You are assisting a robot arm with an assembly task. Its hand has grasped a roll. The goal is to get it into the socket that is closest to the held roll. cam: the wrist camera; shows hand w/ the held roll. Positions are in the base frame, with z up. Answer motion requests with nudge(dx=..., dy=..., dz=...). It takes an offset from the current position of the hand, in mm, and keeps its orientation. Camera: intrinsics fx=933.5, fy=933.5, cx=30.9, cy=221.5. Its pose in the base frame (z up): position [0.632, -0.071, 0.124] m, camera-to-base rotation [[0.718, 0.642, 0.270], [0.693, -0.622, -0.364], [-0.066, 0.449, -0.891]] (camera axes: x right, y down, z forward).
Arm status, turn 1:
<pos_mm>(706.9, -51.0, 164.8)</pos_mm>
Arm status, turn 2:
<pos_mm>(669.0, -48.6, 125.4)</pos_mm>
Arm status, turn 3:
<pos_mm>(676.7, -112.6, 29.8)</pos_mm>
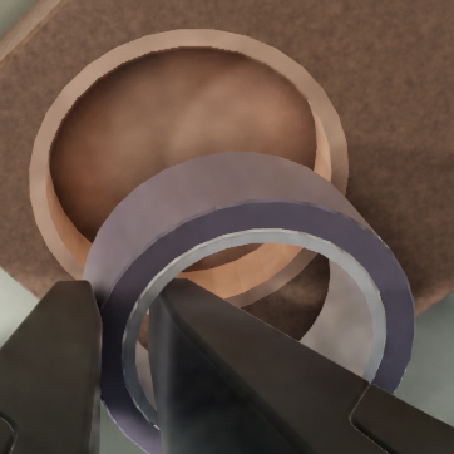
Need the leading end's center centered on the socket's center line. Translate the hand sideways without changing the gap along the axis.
nudge(dx=-10.3, dy=3.7, dz=0.0)

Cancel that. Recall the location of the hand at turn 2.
(669.0, -48.6, 125.4)
